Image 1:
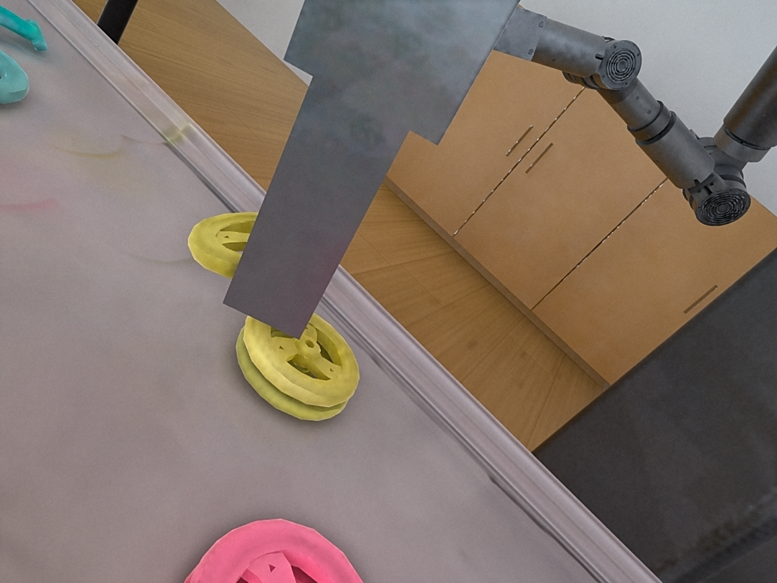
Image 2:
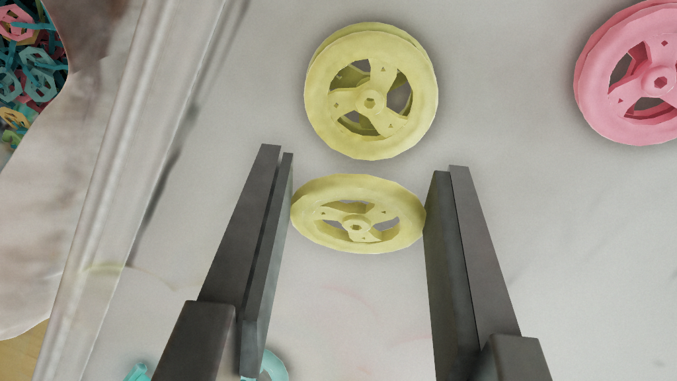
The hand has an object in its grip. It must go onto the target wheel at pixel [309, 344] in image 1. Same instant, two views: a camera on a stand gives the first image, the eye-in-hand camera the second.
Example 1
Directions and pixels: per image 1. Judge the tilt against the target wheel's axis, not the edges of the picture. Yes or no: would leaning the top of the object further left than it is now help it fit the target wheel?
no

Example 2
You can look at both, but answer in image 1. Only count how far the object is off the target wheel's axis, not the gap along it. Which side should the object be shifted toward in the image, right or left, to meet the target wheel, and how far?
Right, 20 mm

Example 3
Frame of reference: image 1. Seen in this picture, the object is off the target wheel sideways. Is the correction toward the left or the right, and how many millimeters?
Toward the right, 20 mm
